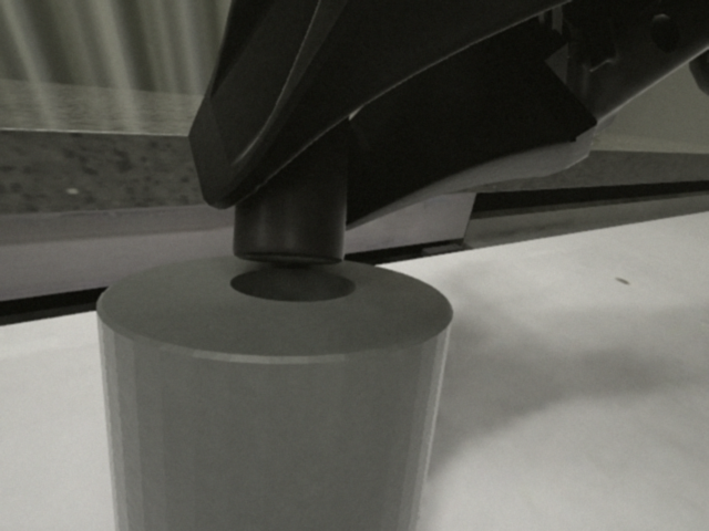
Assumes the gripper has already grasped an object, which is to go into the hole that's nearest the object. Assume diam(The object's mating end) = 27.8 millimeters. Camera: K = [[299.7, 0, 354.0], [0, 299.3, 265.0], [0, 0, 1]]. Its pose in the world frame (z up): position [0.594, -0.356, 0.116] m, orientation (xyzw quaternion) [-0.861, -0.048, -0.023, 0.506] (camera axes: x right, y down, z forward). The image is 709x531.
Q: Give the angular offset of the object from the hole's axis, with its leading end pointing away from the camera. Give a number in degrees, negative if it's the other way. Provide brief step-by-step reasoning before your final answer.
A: If it were straight, the object would be seen about 79° from end-on
It's seen about 94° from end-on
Its rear end leans 94 - 79 = 15° further from the camera, so its leading end points nearer to the camera
=> -15
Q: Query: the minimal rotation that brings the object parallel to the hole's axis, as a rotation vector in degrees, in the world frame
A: [15, 3, -1]
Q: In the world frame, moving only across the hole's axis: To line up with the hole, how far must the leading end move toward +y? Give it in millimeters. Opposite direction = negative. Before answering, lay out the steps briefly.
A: Move to the right ≈ 1.6 mm, along [0.98, 0.21, -0.05]
Move further from the camera ≈ -7.9 mm, along [-0.22, 0.93, -0.30]
y: 1.6 × 0.21 + -7.9 × 0.93 = -7.0 mm
=> -7.0
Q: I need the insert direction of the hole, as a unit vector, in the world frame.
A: [0.02, -0.31, -0.95]
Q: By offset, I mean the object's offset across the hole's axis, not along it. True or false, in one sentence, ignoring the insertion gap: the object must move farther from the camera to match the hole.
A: False, it must not move farther from the camera.
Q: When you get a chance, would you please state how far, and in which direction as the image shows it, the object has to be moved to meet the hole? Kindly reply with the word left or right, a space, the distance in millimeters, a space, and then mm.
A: right 1.6 mm
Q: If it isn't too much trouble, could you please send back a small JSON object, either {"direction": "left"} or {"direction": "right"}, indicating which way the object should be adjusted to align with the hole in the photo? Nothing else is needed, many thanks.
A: {"direction": "right"}
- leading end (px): [290, 261]
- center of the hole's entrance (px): [295, 282]
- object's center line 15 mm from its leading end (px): [293, 203]
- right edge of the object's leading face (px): [342, 263]
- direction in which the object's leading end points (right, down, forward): [-0.04, 1.00, -0.07]
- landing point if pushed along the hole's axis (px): [289, 273]
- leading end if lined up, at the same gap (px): [296, 267]
